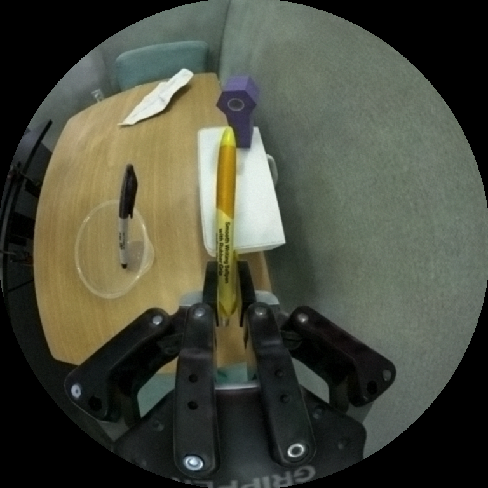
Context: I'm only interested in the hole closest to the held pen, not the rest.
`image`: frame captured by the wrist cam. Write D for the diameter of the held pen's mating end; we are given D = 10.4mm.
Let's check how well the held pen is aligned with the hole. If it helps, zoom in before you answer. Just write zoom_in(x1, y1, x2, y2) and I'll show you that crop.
zoom_in(170, 90, 270, 190)
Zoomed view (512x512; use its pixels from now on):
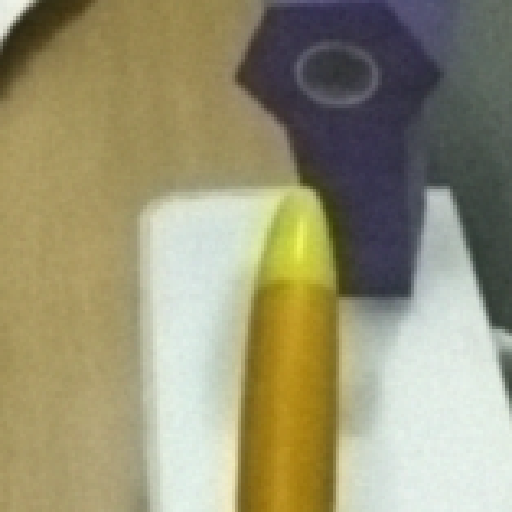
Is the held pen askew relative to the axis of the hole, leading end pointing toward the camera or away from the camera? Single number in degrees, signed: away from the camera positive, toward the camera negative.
-17
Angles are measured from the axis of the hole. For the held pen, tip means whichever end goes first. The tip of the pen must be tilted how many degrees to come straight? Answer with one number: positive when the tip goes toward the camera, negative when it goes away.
-17°
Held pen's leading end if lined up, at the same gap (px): [300, 195]
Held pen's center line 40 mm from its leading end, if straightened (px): [238, 431]
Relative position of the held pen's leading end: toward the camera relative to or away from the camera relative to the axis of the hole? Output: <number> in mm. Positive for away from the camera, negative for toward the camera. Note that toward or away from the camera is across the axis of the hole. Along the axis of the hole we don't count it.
-0.4
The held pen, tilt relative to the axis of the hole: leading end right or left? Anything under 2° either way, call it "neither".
Left
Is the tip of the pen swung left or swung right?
It's swung left.
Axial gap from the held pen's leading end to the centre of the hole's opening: 31.6 mm
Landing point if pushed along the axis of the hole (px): [337, 73]
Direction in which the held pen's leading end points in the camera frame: [0.02, -0.99, -0.14]
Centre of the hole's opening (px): [336, 74]
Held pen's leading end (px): [300, 193]
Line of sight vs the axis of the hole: 34°
